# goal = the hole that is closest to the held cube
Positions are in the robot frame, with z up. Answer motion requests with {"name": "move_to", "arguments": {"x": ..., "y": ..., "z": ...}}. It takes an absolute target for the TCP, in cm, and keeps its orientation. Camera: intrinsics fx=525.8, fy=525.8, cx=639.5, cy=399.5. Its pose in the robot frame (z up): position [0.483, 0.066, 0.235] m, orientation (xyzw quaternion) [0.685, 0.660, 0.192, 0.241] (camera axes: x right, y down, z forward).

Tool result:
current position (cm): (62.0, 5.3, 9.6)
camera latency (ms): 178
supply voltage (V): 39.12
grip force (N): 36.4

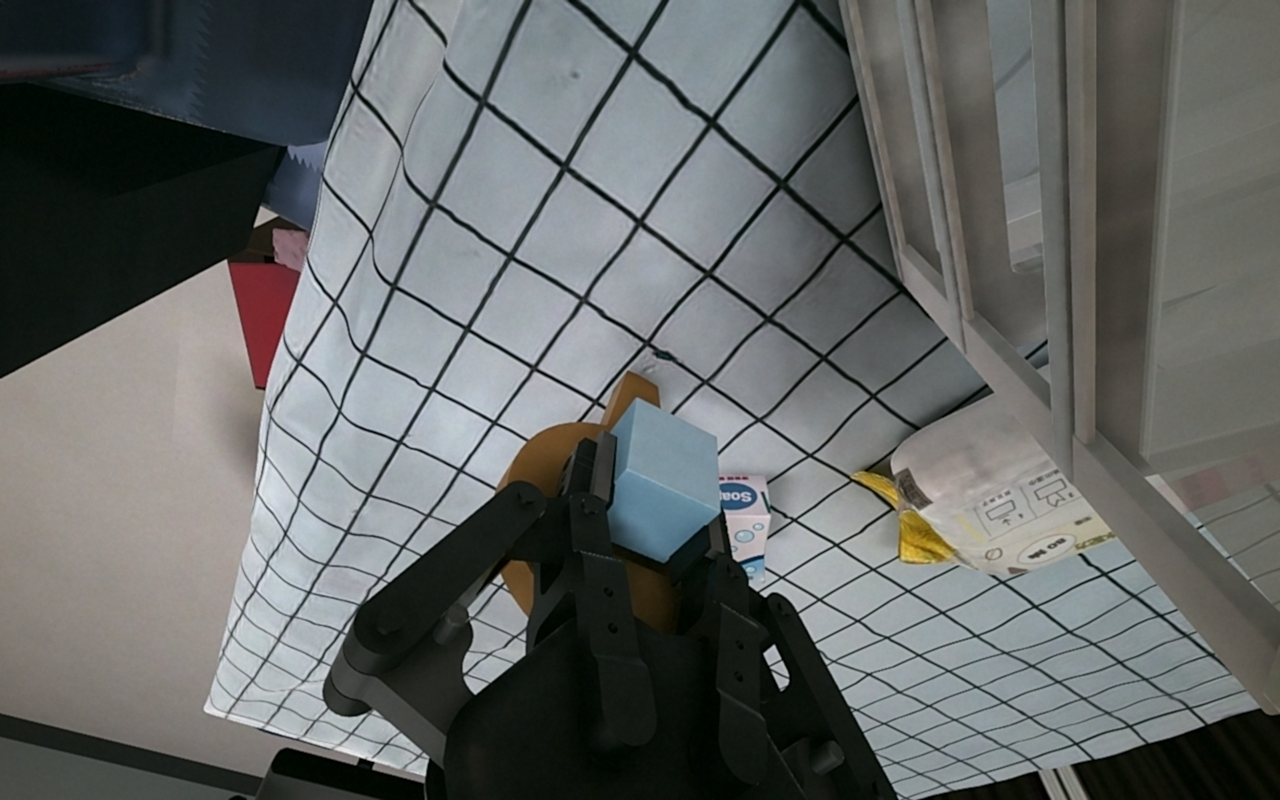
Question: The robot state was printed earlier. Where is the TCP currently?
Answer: (62.0, 5.3, 9.6)
